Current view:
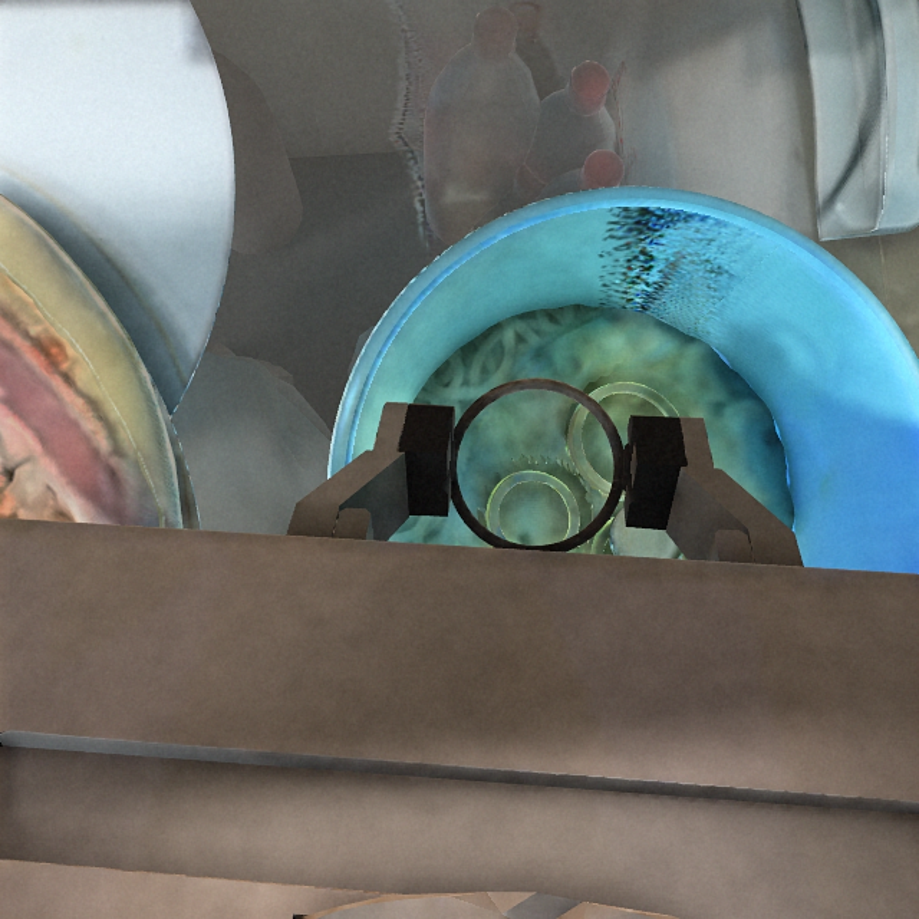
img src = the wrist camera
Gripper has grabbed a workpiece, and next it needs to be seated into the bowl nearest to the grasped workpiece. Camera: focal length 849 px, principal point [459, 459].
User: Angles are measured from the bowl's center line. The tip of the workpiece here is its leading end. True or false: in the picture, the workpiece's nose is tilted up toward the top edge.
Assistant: True
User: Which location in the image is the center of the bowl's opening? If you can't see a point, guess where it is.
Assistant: [646, 487]
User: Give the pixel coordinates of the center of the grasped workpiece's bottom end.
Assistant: [534, 467]
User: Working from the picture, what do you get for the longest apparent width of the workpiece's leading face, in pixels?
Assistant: 178 px
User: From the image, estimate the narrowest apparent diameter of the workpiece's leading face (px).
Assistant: 176 px
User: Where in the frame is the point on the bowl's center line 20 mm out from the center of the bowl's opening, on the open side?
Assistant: [668, 480]
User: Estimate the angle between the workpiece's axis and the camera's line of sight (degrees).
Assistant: 3 deg
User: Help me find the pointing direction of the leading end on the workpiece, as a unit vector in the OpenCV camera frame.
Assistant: [0.07, -0.04, 1.00]
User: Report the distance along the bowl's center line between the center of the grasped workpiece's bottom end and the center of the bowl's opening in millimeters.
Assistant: 36 mm
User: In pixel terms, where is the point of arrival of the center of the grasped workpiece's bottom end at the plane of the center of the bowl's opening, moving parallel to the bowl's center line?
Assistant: [516, 482]
